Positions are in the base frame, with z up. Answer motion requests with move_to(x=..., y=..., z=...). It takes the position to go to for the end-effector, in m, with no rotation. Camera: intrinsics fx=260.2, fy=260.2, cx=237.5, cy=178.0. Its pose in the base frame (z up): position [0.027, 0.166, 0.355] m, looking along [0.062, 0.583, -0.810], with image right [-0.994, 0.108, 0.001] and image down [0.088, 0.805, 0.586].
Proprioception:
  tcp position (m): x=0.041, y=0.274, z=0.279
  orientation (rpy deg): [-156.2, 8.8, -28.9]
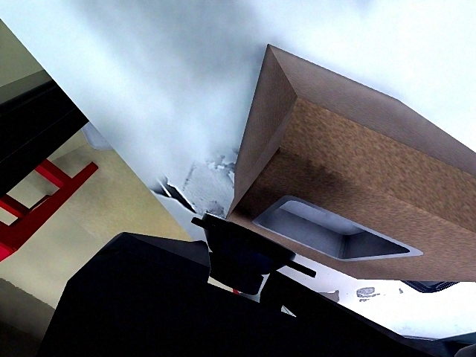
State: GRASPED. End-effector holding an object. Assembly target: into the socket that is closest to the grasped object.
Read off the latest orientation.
[-156.2, 8.8, -28.9]

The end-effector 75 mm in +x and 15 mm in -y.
move_to(x=0.116, y=0.259, z=0.279)
